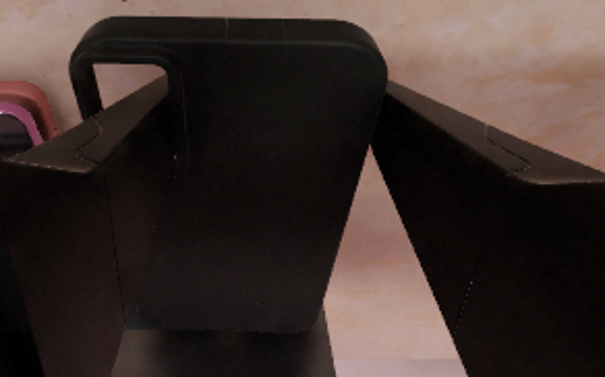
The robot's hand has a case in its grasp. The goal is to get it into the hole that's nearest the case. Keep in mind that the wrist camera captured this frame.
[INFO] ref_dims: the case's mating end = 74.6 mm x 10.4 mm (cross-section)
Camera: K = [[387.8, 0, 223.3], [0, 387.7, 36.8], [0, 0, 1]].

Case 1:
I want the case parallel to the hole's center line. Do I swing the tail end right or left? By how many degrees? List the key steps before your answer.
Leading end at [227, 317]
50 mm back along its center line: [227, 257]
If it were straight, that would be at [223, 258]
The difference has a component of 3.5 px right
At about 2.75 px/mm, that's 3.5 / 2.75 = 1.3 mm
Its tail end leans asin(1.3 / 50) = 1° that way, so its leading end points left
Answer: left, 1°

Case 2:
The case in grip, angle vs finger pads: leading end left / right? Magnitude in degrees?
0°

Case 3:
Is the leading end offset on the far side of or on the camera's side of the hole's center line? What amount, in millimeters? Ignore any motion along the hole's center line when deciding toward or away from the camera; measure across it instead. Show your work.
Leading end at [227, 317], hole at [176, 314]
Gap along the axis ≈ 5.0 mm
Pushed straight in, it lands at [227, 322]
Its miss has a component of 21.0 px towards the camera
Scale that way ≈ 2.55 px/mm
Offset = 21.0 / 2.55 = 8.2 mm
Answer: camera's side, 8.2 mm

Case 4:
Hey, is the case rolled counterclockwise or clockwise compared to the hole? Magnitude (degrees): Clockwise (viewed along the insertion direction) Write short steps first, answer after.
Across its leading end, its midline runs from [158, 314] to [297, 320]
Matched to the hole, that would run from [157, 316] to [297, 318]
So it's rolled about 2° clockwise
Answer: clockwise, 2°

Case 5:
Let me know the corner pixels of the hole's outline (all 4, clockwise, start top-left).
[96, 298], [259, 299], [261, 330], [88, 329]

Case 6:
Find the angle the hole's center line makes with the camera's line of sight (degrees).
22°

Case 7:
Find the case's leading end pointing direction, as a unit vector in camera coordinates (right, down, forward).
[0.01, 0.83, 0.55]

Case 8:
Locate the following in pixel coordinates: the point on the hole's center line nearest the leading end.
[175, 309]
